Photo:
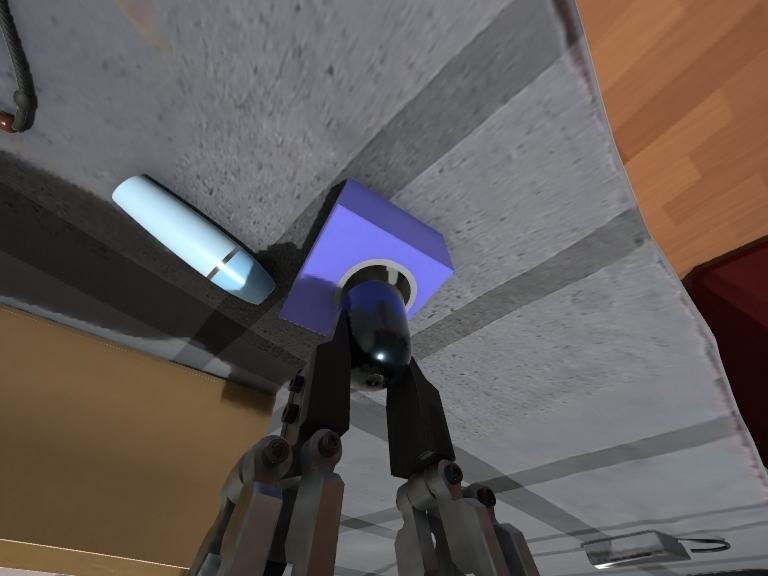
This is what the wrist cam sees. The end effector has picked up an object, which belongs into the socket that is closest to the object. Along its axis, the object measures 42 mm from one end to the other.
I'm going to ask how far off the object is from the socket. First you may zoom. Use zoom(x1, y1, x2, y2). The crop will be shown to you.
zoom(260, 190, 470, 400)
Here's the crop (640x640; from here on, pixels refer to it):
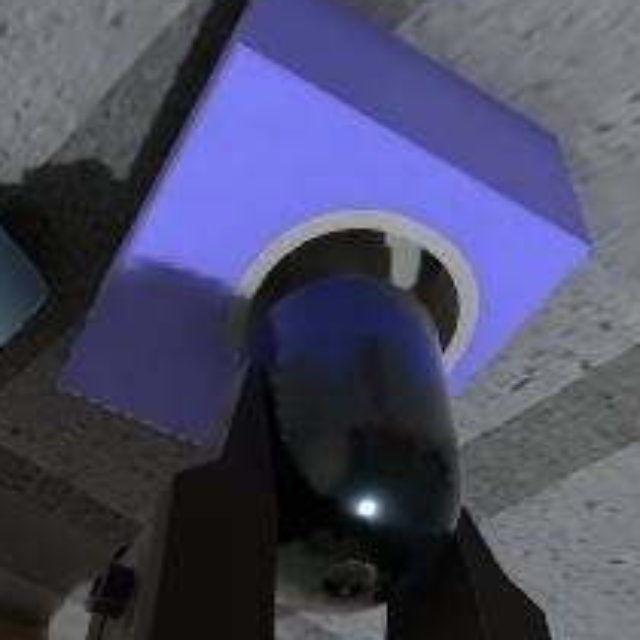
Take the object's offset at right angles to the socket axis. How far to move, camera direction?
1.8 mm toward the camera.
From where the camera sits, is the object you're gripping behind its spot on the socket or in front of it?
Behind
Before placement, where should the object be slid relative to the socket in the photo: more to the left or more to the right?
It should be slid more to the right.
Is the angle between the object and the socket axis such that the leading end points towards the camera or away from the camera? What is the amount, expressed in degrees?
0.5° towards
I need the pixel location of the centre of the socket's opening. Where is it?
(350, 325)
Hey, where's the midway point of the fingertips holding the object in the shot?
(328, 408)
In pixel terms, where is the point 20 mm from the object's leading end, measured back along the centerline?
(342, 452)
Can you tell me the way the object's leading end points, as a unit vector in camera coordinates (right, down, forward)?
[-0.08, -0.61, 0.79]
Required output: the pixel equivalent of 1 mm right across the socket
5.8
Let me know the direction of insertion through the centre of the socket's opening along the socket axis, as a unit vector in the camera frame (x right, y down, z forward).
[0.02, -0.60, 0.80]
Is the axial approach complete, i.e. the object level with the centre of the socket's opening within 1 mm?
no
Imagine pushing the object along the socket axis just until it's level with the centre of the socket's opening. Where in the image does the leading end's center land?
(339, 332)
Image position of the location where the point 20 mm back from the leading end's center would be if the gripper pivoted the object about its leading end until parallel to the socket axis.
(328, 451)
